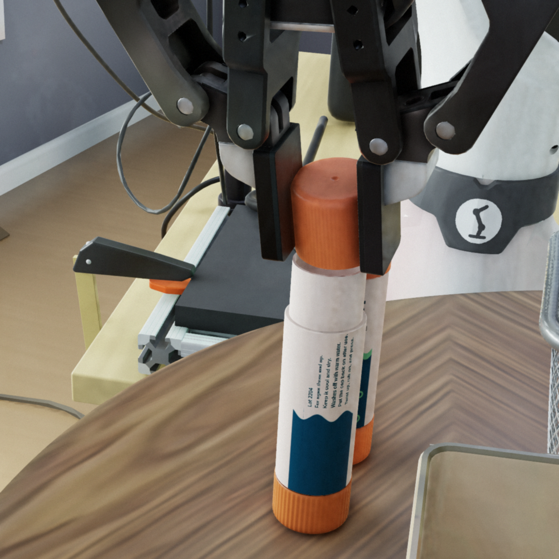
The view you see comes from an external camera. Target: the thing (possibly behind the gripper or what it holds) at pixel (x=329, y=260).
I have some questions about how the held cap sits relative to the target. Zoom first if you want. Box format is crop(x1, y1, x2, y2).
crop(260, 120, 440, 300)
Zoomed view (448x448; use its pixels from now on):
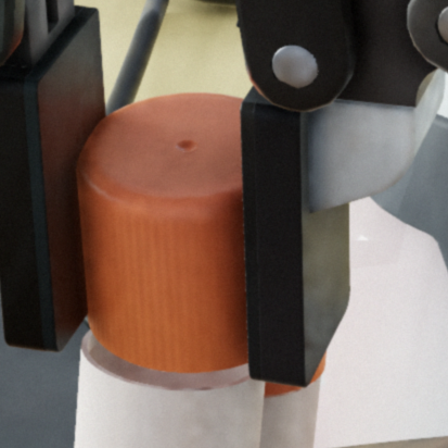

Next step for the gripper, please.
Swing the held cap's top 6.9 degrees to the right and 12.4 degrees away from the viewer, pivoting on its bottom. Move the held cap 2 mm to the left. Then guide it straight on.
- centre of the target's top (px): (174, 349)
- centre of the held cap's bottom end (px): (196, 309)
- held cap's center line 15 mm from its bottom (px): (190, 210)
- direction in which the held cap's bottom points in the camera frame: [0.08, 0.80, 0.60]
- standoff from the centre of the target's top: 6 mm
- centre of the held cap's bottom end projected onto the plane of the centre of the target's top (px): (192, 350)
